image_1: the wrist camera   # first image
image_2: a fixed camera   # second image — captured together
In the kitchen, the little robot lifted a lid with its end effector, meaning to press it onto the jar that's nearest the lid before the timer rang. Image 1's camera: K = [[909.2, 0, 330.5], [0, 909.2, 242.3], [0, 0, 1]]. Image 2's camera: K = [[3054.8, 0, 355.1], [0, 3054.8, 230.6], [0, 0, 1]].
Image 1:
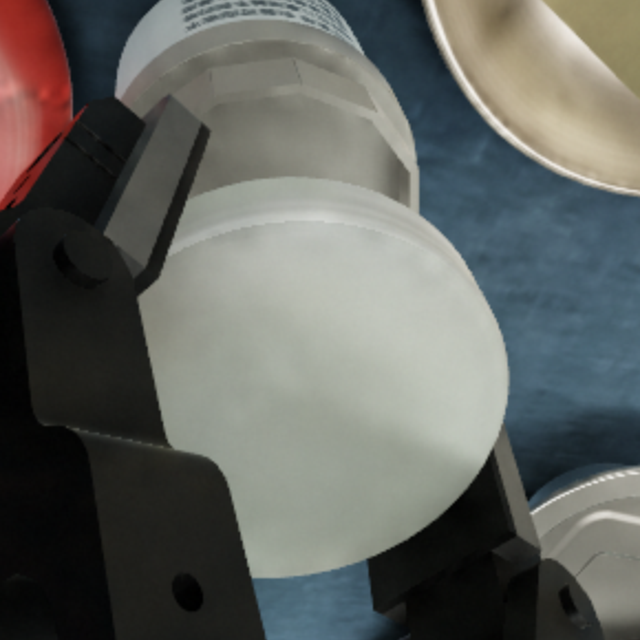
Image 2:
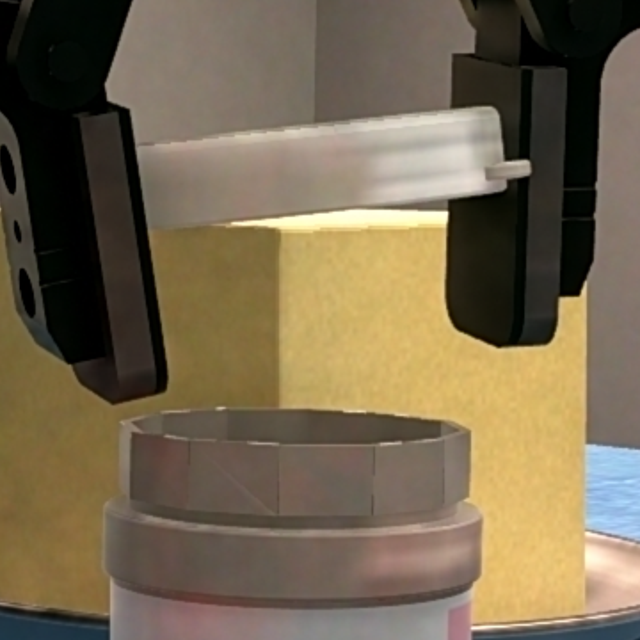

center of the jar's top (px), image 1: (273, 224)
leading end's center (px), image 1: (283, 365)
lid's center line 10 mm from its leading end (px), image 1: (291, 416)
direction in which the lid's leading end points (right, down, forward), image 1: [-0.14, -0.47, 0.87]
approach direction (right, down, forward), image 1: [-0.18, -0.57, 0.80]
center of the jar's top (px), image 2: (293, 425)
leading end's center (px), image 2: (307, 210)
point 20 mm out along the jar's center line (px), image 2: (296, 273)
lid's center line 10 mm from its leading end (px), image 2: (298, 134)
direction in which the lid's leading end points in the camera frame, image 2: [0.11, 0.99, 0.03]
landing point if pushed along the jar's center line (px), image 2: (302, 428)
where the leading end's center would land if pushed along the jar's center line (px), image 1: (257, 238)

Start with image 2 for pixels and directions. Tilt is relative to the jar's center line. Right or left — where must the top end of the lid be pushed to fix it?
It must be pushed to the right.

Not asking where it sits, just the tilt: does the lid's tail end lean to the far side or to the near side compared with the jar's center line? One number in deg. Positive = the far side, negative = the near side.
+1

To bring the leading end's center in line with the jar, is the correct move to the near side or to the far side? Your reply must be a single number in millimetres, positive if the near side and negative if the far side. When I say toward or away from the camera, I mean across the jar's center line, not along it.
-3.2
